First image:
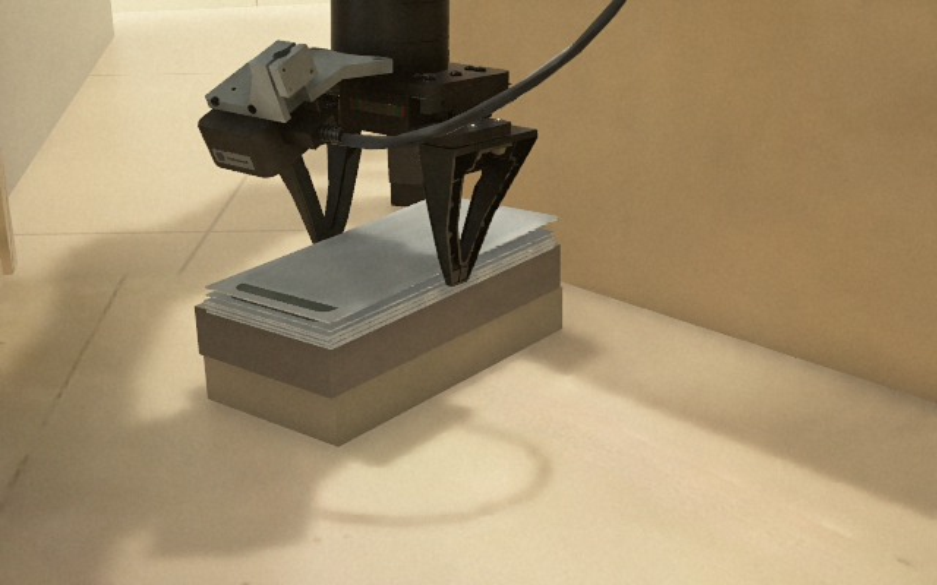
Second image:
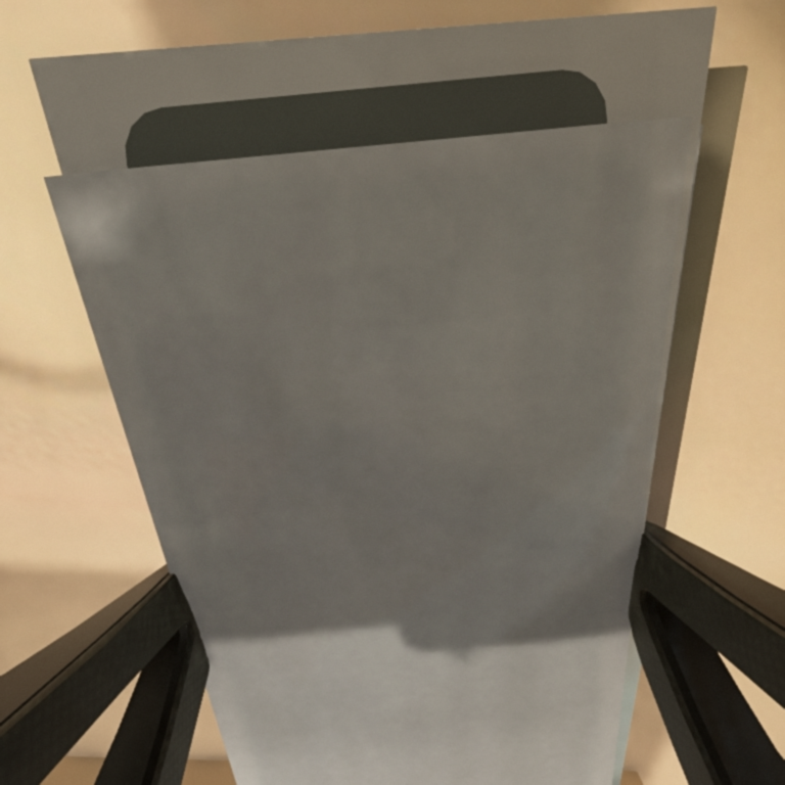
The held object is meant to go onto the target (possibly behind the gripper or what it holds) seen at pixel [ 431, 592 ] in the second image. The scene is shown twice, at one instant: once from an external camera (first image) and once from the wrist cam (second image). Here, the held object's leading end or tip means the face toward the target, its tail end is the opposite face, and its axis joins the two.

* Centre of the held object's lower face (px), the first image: (391,252)
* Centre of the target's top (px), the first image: (392,258)
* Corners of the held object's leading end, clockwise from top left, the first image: (204,288), (438,196), (557,219), (330,324)
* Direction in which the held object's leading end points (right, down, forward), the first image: [0.04, 0.93, 0.36]
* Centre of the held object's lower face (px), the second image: (414,597)
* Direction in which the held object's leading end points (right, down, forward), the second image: [-0.03, -0.37, 0.93]
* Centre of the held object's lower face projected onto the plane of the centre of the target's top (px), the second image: (412,577)
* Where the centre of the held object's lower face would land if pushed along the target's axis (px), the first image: (392,261)
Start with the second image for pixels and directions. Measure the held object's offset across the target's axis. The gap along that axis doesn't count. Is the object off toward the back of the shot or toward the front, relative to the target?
Toward the front
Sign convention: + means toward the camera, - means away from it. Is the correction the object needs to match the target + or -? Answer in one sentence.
The correction is -.
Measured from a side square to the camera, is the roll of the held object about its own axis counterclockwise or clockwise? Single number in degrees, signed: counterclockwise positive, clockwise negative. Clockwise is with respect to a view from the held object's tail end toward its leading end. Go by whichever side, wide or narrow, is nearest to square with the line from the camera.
-1
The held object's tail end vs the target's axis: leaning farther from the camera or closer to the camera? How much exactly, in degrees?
Closer, 1°
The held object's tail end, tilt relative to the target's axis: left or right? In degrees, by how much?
0°
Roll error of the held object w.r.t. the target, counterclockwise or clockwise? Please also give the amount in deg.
0°
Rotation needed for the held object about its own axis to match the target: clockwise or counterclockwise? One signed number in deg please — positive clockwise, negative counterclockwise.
0
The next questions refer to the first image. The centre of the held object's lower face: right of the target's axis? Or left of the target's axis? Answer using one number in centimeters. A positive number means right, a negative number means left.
-0.02
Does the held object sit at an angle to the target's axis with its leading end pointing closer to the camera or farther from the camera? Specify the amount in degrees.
Farther, 1°
